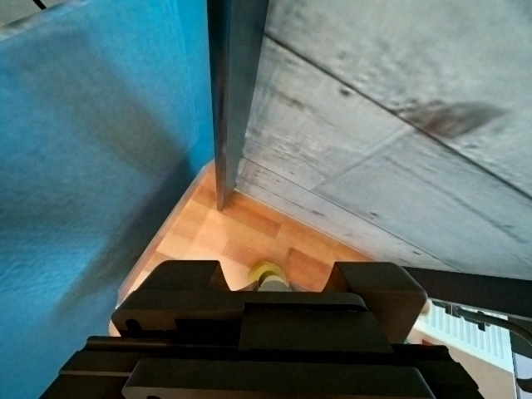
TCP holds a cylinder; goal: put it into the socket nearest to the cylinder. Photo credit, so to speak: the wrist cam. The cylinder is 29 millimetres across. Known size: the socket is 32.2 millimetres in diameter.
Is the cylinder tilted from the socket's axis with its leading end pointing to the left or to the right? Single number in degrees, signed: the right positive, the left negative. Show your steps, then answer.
Leading end at [273, 288]
20 mm back along its center line: [273, 290]
If it were straight, that would be at [278, 293]
The difference has a component of 4.8 px to the left
At about 0.87 px/mm, that's 4.8 / 0.87 = 5.5 mm
Its tail end leans asin(5.5 / 20) = 16° that way, so its leading end points to the right
Answer: 16
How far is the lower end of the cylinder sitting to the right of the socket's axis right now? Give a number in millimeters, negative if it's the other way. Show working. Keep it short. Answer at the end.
Leading end at [273, 288], socket at [269, 282]
Gap along the axis ≈ 30.6 mm
Pushed straight in, it lands at [267, 283]
Its miss has a component of 2.2 px to the left
Scale that way ≈ 0.69 px/mm
Offset = 2.2 / 0.69 = 3.2 mm
Answer: -3.2
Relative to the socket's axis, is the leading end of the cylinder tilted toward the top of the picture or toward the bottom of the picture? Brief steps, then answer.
Leading end at [273, 288]
20 mm back along its center line: [273, 290]
If it were straight, that would be at [278, 293]
The difference has a component of 2.5 px toward the top of the picture
At about 1.02 px/mm, that's 2.5 / 1.02 = 2.5 mm
Its tail end leans asin(2.5 / 20) = 7° that way, so its leading end points toward the bottom of the picture
Answer: down
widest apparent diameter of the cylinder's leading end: 27 px
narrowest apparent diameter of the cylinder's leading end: 24 px
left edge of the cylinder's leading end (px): [261, 288]
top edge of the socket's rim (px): [269, 270]
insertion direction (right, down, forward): [-0.24, 0.27, 0.93]
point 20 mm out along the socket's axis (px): [273, 286]
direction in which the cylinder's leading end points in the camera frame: [0.04, 0.39, 0.92]
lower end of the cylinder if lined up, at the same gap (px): [276, 288]
